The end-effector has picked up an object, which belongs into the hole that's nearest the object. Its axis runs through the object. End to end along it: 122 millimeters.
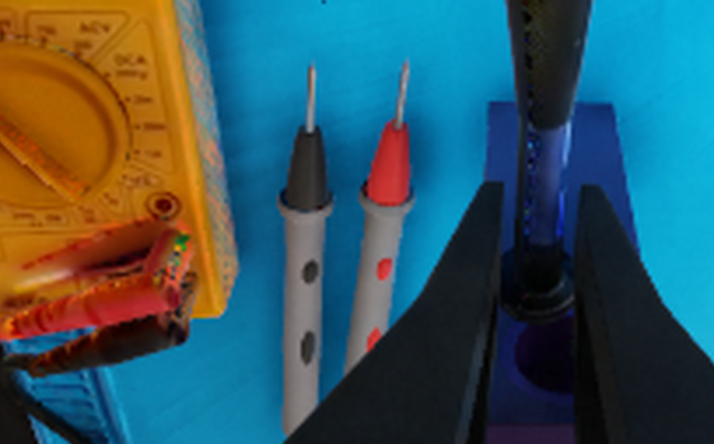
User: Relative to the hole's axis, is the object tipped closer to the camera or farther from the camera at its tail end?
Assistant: closer

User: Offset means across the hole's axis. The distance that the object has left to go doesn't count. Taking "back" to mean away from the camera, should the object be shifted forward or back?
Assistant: forward

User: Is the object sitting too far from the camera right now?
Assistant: Yes

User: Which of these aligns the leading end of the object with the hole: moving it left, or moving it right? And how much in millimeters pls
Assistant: 5.0 mm right
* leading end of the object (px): (536, 291)
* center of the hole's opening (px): (564, 352)
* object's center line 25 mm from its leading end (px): (540, 182)
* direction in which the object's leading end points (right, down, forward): [-0.03, 0.76, 0.65]
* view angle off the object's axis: 37 degrees
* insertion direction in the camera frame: [-0.03, 0.87, 0.50]
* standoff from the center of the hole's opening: 11.4 mm
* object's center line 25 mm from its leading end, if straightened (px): (541, 161)
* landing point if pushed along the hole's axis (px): (534, 343)
